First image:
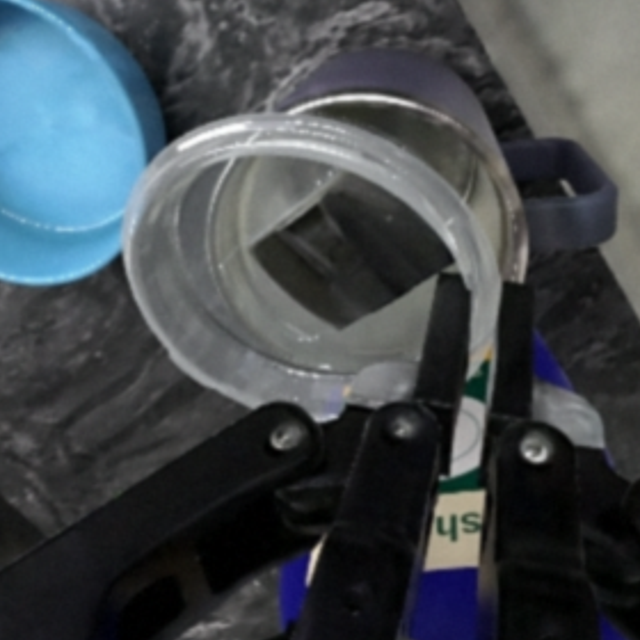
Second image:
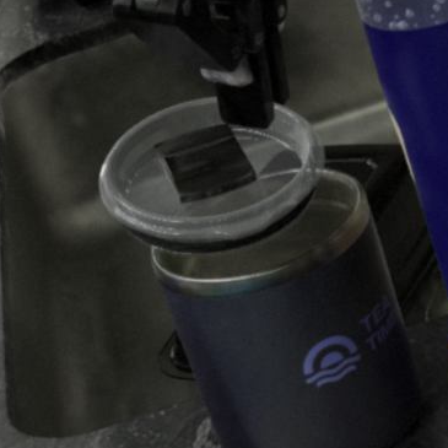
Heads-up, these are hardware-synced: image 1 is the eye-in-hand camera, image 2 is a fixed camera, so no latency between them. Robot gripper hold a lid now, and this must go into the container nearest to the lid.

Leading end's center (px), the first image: x=318, y=258
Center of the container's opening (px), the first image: x=361, y=257
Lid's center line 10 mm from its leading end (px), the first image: x=308, y=283
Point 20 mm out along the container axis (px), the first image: x=354, y=291
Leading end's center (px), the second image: x=217, y=195
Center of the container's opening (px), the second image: x=256, y=221
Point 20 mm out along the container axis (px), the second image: x=241, y=178
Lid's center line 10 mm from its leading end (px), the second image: x=213, y=175
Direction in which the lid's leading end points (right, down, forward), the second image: [0.12, 0.75, 0.65]
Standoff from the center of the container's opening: 17.5 mm
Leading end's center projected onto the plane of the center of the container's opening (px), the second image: x=230, y=233
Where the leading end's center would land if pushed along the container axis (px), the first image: x=328, y=231

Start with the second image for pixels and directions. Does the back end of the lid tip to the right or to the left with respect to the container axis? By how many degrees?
Right, 7°

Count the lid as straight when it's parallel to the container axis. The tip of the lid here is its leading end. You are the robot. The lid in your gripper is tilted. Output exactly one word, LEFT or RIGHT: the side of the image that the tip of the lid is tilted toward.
LEFT

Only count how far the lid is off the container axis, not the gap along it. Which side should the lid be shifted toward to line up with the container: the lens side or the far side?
the far side

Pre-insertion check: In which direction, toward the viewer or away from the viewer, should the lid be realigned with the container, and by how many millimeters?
Away from the viewer, 3.1 mm

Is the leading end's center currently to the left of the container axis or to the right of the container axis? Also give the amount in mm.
Left, 11.3 mm

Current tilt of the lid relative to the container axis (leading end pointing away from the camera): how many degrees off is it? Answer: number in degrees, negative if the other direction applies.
+12

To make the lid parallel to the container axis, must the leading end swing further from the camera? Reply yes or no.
No
